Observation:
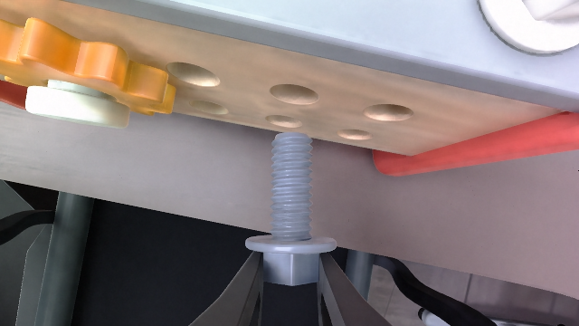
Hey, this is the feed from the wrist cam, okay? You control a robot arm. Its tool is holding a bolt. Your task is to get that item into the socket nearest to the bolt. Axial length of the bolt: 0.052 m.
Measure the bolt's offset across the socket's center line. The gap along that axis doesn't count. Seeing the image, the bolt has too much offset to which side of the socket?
The right
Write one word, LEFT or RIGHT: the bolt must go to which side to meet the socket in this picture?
LEFT
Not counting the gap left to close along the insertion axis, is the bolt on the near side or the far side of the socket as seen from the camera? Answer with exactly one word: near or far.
far
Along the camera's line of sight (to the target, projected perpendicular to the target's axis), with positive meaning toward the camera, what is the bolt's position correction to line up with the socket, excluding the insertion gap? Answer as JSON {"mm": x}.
{"mm": 11.7}
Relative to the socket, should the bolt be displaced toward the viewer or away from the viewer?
Toward the viewer
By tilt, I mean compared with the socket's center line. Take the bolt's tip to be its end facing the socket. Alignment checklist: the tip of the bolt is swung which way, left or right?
left
